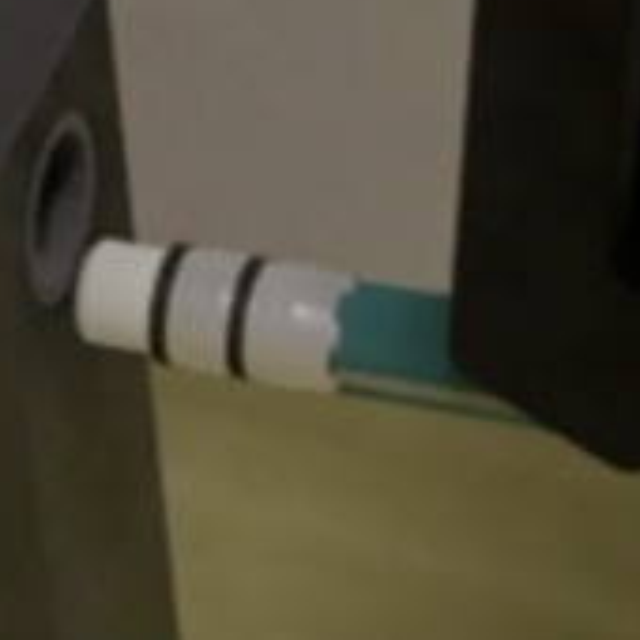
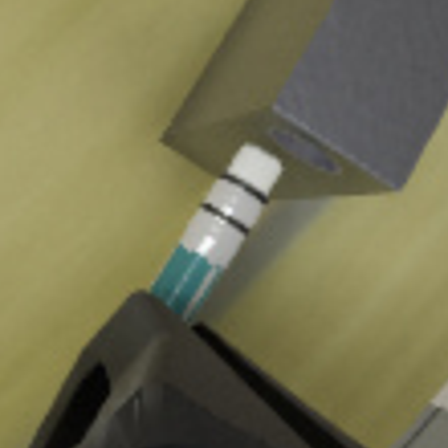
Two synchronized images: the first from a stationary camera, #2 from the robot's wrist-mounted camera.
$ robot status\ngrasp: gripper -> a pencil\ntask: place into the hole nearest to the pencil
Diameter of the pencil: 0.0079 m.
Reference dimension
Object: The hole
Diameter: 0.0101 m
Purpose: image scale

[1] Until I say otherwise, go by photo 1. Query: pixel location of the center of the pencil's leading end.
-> (88, 288)
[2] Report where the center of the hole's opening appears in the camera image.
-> (61, 208)
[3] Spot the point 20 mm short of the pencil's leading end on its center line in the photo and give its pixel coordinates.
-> (389, 342)
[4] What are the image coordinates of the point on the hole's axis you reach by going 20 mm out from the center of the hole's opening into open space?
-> (359, 250)
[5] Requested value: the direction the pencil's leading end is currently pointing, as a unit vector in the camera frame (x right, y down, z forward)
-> [-0.96, -0.18, 0.21]
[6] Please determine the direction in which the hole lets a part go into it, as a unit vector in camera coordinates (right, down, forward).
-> [-0.96, -0.15, 0.24]
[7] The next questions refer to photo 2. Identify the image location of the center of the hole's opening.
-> (304, 151)
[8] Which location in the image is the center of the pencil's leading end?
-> (264, 154)
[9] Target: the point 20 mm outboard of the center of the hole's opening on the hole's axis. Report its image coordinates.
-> (232, 271)
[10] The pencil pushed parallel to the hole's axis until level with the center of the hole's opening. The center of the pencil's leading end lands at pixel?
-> (274, 136)
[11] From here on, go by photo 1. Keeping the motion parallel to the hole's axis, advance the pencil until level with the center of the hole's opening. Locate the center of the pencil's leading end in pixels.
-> (44, 282)
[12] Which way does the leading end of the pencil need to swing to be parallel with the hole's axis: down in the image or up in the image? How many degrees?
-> down, 2°
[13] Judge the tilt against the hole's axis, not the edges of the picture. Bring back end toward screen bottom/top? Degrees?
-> Toward screen top, 2°
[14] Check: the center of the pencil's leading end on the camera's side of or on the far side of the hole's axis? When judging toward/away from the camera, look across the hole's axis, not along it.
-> camera's side
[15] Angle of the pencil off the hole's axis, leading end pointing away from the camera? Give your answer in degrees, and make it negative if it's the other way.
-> -2
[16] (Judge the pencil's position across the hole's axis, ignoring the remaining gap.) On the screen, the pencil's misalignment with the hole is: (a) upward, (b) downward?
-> (b) downward
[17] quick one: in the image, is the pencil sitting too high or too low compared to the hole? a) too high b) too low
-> b
